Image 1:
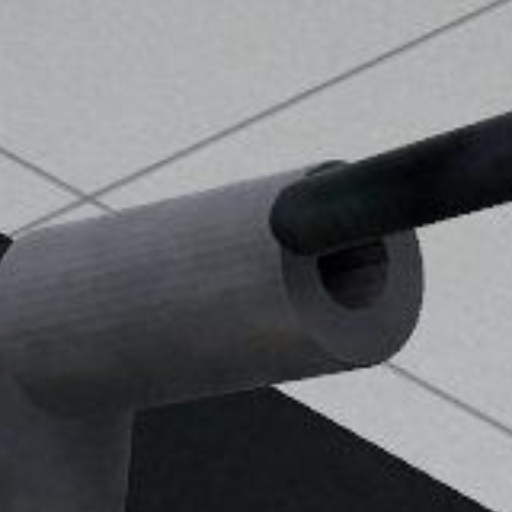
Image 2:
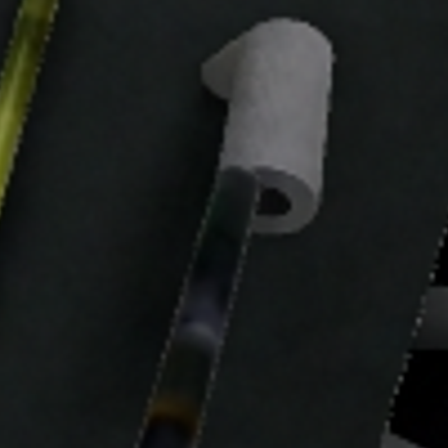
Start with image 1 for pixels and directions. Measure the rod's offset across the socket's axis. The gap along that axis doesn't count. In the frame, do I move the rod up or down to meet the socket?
down
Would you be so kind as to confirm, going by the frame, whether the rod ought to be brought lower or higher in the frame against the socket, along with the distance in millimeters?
Lower, 4 mm
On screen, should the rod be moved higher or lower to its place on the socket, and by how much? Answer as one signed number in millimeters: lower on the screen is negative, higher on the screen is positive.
-4 mm
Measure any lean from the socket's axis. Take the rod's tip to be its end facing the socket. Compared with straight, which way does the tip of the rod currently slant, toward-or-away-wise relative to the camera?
Away from the camera
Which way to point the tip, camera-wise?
Toward the camera.
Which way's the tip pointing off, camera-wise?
Away from the camera.
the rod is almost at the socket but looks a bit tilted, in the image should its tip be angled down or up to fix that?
its tip should be angled up.
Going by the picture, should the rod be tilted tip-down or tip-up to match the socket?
tip-up
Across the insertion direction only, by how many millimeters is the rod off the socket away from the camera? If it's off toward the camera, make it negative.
-8 mm
